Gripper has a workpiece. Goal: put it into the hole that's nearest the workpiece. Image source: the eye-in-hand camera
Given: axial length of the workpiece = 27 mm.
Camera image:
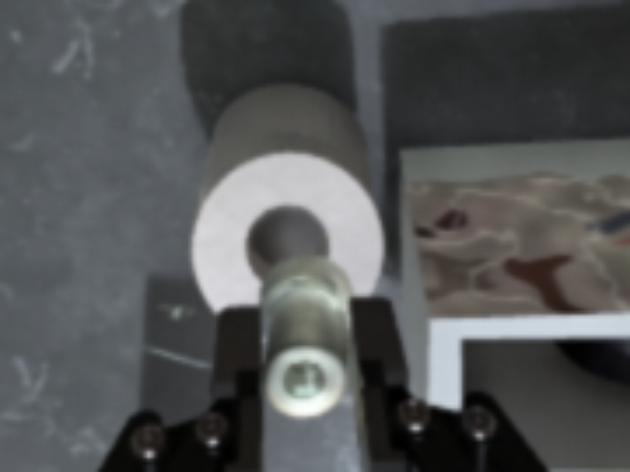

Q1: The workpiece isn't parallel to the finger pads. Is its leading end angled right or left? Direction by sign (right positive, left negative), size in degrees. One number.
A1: -1

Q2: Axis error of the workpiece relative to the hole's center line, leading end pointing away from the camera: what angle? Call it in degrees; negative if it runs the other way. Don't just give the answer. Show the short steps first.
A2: If it were straight, the workpiece would be seen about 23° from end-on
It's seen about 36° from end-on
Its rear end leans 36 - 23 = 13° away from the camera, so its leading end points towards the camera
So: -13

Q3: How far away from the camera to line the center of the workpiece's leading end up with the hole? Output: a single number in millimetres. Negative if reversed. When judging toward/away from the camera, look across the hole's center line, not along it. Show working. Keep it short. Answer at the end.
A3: Leading end at (306, 295), hole at (288, 248)
Gap along the axis ≈ 36.2 mm
Pushed straight in, it lands at (296, 235)
Its miss has a component of 11.0 px towards the camera
Scale that way ≈ 3.94 px/mm
Offset = 11.0 / 3.94 = 2.8 mm
So: 2.8

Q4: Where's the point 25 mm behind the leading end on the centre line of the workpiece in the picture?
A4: (315, 382)

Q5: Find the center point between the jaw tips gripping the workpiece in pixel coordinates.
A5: (305, 325)

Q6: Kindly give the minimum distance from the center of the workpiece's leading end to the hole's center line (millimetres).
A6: 3.8 mm
